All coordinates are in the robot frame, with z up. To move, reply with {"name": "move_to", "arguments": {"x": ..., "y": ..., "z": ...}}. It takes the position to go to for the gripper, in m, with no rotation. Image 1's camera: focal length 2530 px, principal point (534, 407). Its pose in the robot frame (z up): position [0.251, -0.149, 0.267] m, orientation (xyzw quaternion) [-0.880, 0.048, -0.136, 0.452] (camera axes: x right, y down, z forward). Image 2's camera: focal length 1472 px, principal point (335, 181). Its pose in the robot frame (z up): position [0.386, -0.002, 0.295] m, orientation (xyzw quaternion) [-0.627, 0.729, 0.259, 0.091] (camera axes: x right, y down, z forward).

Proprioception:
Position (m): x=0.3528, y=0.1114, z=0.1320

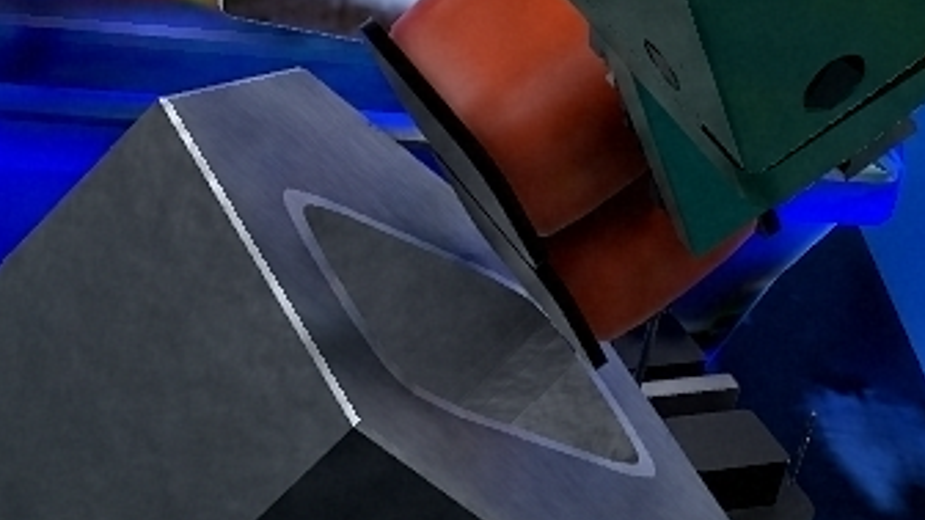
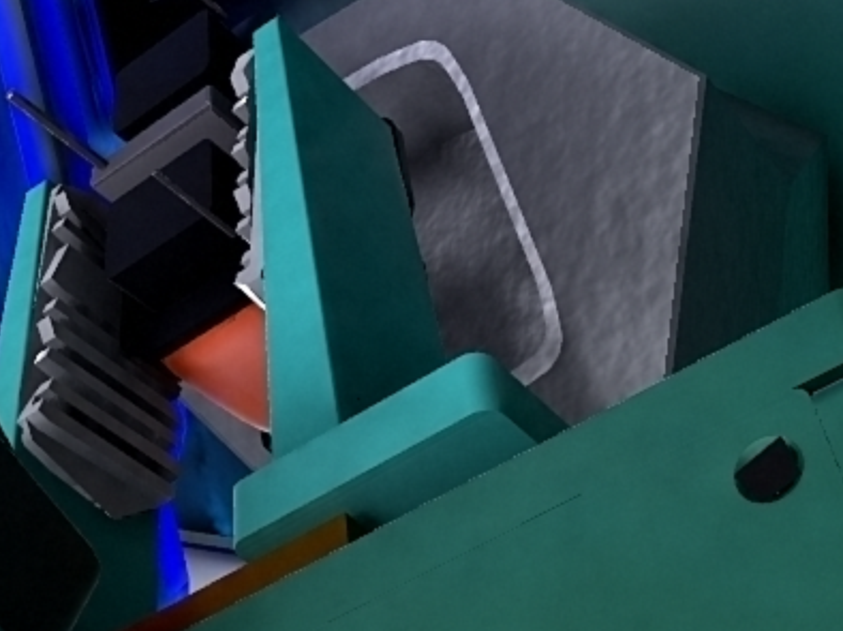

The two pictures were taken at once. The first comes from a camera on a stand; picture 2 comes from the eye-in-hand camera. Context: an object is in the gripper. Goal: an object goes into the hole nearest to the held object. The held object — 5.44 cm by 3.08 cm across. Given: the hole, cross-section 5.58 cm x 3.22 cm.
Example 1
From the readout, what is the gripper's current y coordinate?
0.1114

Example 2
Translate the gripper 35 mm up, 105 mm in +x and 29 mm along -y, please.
{"name": "move_to", "arguments": {"x": 0.4578, "y": 0.0824, "z": 0.1670}}
